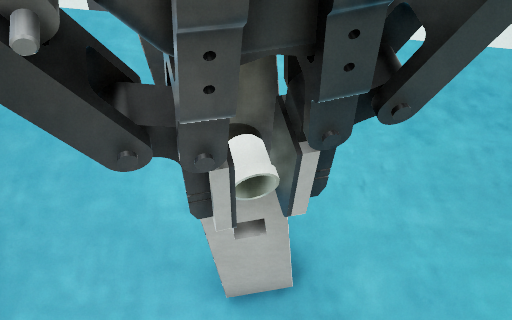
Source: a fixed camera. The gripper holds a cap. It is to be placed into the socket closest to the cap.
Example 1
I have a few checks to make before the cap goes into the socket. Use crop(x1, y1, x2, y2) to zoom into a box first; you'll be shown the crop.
crop(210, 60, 340, 190)
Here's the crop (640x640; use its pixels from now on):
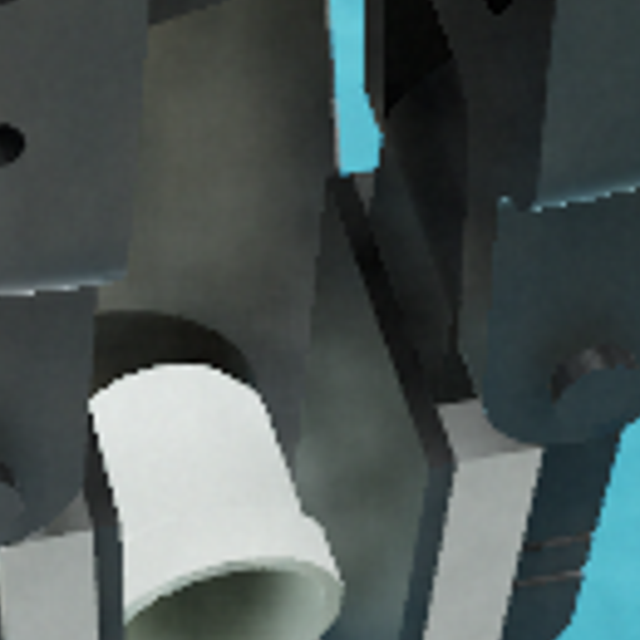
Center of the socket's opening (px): (112, 409)
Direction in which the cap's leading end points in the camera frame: [-0.25, -0.83, 0.49]
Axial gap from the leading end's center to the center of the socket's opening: 4.0 mm
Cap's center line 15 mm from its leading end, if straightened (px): (186, 595)
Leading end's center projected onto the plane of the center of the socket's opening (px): (149, 370)
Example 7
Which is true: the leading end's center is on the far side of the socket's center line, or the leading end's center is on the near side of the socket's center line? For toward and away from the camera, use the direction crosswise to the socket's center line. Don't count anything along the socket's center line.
Near side
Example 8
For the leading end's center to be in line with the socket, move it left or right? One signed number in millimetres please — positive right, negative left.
-3.0
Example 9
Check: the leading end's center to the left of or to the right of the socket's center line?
Right
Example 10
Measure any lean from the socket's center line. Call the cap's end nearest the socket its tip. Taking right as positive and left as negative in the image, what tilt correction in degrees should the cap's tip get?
6°
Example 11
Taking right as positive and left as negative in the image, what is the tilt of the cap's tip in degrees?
-6°
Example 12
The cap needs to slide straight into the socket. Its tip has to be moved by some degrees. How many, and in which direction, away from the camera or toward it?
7 degrees, away from the camera.
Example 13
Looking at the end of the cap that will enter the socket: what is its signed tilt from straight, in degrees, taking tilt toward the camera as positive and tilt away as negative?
7°
